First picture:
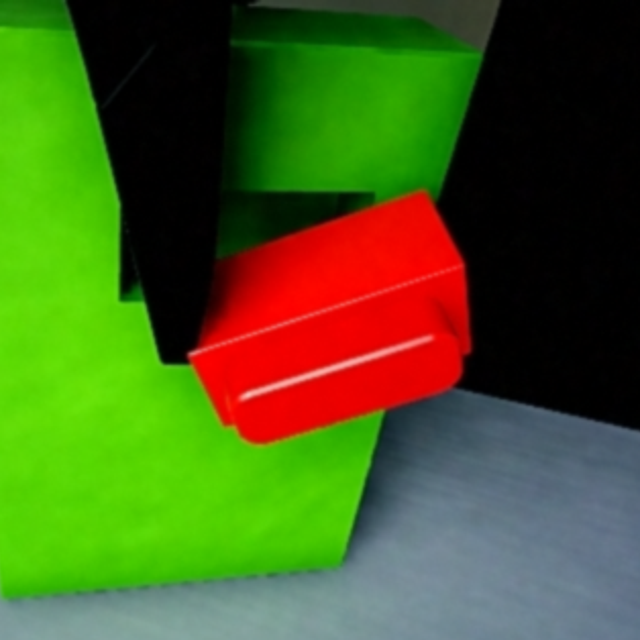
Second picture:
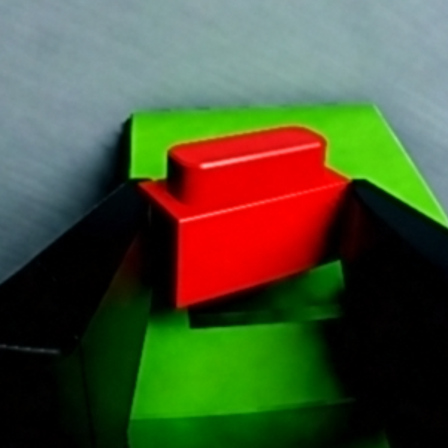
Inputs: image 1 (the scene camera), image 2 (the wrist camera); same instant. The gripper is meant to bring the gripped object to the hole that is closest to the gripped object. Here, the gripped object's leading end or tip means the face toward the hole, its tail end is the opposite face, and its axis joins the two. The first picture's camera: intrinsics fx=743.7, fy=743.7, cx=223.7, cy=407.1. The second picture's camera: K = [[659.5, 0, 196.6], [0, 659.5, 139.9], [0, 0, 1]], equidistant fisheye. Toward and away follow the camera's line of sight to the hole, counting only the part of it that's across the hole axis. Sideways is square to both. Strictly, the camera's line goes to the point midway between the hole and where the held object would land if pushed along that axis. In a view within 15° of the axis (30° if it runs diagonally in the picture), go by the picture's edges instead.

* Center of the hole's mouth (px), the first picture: [245, 248]
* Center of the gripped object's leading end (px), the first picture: [309, 274]
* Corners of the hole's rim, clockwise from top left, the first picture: [119, 188], [376, 192], [352, 298], [119, 303]
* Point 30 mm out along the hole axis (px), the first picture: [305, 375]
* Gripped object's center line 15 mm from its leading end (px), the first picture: [335, 351]
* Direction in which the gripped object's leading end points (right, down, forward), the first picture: [-0.13, -0.74, 0.66]
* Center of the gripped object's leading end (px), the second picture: [242, 263]
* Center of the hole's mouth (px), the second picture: [283, 289]
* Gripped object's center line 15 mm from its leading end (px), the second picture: [247, 183]
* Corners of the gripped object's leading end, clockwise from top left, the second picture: [136, 264], [294, 225], [343, 259], [176, 309]
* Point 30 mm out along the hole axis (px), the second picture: [297, 142]
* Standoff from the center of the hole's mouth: 6.0 mm
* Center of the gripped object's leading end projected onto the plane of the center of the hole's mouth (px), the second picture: [241, 288]
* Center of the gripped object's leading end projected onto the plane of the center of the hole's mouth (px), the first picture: [297, 253]

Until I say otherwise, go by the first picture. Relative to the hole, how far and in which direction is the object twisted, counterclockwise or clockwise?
It's twisted 24° counterclockwise.

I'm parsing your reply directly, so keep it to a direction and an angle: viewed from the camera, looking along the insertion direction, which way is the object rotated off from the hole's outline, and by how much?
counterclockwise 24°

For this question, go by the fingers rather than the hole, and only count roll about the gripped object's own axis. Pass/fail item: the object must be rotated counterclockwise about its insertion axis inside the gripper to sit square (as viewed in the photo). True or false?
False

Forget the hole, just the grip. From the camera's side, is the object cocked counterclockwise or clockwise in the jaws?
counterclockwise

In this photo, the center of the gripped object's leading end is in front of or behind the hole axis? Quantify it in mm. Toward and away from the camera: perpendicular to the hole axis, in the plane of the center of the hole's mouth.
4.8 mm behind

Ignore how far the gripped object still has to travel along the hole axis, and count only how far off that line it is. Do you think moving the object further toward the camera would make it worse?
No

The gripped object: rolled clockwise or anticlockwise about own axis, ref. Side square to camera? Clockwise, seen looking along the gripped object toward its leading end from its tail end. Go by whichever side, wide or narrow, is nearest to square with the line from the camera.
Clockwise

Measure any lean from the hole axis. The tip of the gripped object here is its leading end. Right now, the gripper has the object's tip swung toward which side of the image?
Right

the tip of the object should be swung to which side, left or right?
left

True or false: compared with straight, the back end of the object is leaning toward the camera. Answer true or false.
false

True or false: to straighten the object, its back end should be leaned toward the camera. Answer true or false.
true

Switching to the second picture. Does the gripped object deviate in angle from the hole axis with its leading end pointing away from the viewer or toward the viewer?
Toward

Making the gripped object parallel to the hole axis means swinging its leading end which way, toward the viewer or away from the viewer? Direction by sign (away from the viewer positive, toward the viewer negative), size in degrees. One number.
10

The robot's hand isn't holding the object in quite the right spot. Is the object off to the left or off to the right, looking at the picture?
It's off to the left.

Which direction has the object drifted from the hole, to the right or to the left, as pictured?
It has drifted to the left.
